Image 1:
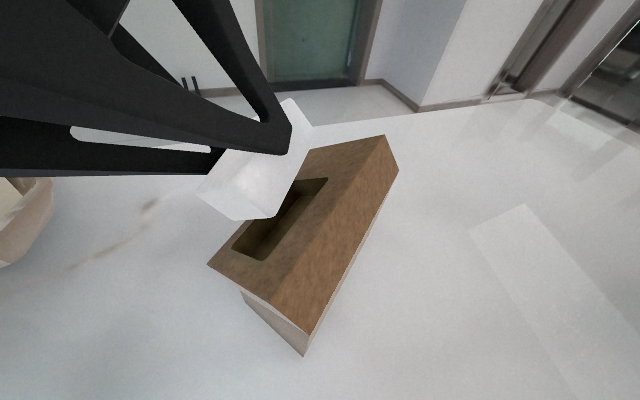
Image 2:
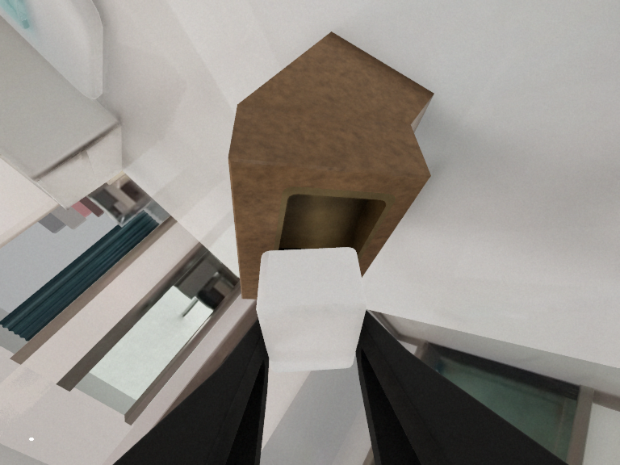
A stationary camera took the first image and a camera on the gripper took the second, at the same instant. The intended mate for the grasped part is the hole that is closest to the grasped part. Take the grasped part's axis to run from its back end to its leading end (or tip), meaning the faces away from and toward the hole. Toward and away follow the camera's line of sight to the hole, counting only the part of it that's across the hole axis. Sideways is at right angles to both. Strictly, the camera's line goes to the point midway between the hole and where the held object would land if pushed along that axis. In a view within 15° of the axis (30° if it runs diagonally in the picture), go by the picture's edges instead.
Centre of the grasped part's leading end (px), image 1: (277, 176)
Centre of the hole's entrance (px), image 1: (280, 212)
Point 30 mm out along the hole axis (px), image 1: (244, 169)
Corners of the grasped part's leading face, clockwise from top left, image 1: (276, 148), (318, 133), (277, 219), (232, 222)
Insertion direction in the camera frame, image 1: [0.49, 0.71, 0.51]
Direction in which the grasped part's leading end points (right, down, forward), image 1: [0.54, 0.59, 0.59]
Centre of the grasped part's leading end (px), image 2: (308, 290)
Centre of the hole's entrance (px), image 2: (322, 242)
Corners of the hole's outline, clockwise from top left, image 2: (284, 193), (389, 200), (347, 273), (275, 271)
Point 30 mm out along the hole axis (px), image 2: (328, 312)
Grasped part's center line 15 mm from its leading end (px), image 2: (310, 324)
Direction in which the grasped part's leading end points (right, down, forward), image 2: [-0.04, -0.72, 0.69]
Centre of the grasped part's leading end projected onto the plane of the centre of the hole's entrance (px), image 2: (307, 252)
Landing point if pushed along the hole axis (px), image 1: (295, 200)

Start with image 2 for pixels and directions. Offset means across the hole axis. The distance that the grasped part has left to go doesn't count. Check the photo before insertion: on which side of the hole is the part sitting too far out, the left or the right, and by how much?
The left, 6.9 mm

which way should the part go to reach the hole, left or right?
right

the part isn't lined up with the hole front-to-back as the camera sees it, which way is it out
back, away from the camera

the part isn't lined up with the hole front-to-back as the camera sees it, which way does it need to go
forward, toward the camera

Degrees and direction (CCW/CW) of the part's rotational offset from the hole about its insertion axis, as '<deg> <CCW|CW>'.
10 CCW

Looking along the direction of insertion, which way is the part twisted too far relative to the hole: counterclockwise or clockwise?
counterclockwise

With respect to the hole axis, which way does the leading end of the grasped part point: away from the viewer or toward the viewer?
Away

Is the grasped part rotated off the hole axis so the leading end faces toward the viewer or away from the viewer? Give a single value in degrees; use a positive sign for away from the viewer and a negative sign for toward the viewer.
9
